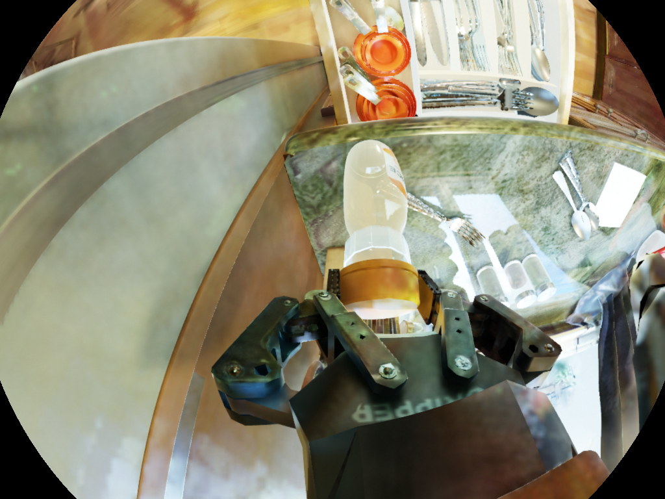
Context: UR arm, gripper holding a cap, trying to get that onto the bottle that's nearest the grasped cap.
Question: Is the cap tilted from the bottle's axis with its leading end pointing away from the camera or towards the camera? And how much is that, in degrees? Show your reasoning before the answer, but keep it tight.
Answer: Leading end at (377, 276)
20 mm back along its center line: (378, 305)
If it were straight, that would be at (378, 301)
The difference has a component of 4.6 px away from the camera
At about 0.85 px/mm, that's 4.6 / 0.85 = 5.4 mm
Its rear end leans asin(5.4 / 20) = 16° that way, so its leading end points towards the camera
=> 16 degrees towards
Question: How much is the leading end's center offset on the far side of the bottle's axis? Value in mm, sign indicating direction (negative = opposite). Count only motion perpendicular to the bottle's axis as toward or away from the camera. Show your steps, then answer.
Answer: Leading end at (377, 276), bottle at (377, 270)
Gap along the axis ≈ 7.1 mm
Pushed straight on, it lands at (376, 268)
Its miss has a component of 2.4 px towards the camera
Scale that way ≈ 0.94 px/mm
Offset = 2.4 / 0.94 = 2.6 mm
=> -2.6
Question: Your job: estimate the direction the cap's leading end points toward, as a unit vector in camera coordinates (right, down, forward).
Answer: [0.03, -0.87, 0.49]
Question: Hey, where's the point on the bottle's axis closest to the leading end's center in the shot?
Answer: (377, 278)
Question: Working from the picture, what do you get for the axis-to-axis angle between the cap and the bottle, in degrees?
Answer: 16
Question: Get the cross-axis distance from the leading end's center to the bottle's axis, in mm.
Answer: 2.5
